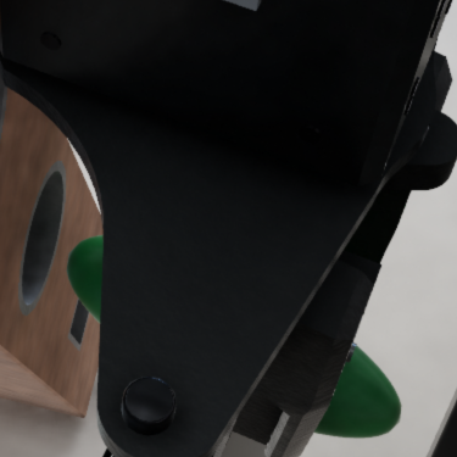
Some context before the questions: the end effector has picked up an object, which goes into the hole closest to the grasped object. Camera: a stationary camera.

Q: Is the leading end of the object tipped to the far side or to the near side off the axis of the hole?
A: near side
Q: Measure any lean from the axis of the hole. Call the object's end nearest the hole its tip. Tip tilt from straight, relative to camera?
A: 4° toward the camera.
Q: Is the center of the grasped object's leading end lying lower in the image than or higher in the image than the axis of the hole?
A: lower
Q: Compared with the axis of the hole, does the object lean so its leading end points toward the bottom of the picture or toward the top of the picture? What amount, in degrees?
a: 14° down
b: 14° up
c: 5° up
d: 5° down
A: b
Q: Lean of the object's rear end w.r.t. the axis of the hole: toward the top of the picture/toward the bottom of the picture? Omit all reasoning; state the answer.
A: down
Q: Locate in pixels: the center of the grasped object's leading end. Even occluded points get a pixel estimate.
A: [68, 253]
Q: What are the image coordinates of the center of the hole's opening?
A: [43, 237]
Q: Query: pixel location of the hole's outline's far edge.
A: [56, 241]
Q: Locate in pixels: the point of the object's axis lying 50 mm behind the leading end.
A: [352, 397]
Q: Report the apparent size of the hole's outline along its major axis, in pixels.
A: 137 px
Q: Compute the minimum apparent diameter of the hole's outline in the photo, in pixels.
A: 29 px
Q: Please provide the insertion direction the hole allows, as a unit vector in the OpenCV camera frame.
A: [-0.97, -0.21, 0.16]
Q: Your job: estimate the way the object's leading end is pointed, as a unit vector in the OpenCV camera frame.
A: [-0.89, -0.45, 0.10]
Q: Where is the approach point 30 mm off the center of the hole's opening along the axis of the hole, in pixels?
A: [226, 278]
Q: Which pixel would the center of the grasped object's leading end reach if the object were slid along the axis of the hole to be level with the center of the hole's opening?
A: [42, 247]
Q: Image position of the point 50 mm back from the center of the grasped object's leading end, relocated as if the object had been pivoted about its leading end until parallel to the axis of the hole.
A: [380, 323]
